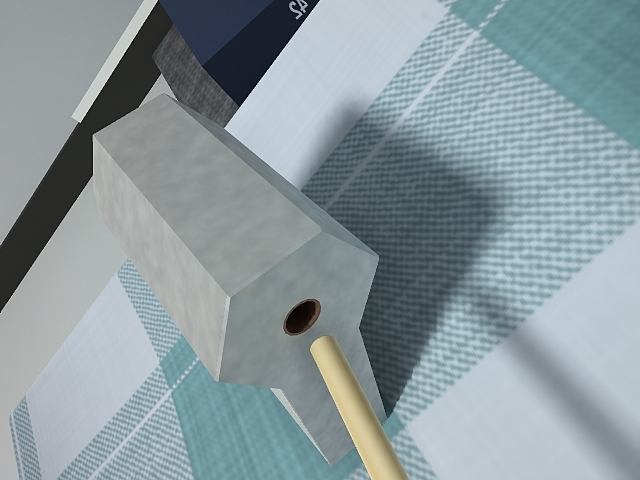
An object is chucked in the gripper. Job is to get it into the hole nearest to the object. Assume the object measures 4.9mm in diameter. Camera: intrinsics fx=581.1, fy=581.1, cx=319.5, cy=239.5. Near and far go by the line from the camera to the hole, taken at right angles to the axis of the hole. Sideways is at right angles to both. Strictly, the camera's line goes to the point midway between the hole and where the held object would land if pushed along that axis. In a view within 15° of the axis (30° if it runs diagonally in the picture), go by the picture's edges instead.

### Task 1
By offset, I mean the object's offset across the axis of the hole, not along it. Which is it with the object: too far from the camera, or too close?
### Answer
Too far from the camera, 5.5 mm.
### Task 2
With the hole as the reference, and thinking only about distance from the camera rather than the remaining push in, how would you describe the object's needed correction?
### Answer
Closer to the camera
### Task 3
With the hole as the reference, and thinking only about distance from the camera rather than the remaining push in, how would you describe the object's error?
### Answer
Further from the camera than the target
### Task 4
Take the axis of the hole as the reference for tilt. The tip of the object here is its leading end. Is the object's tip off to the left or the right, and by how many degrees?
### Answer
The right, 13.9°
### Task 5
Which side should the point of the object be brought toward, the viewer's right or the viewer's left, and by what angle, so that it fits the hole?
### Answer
The viewer's left, 13.9°
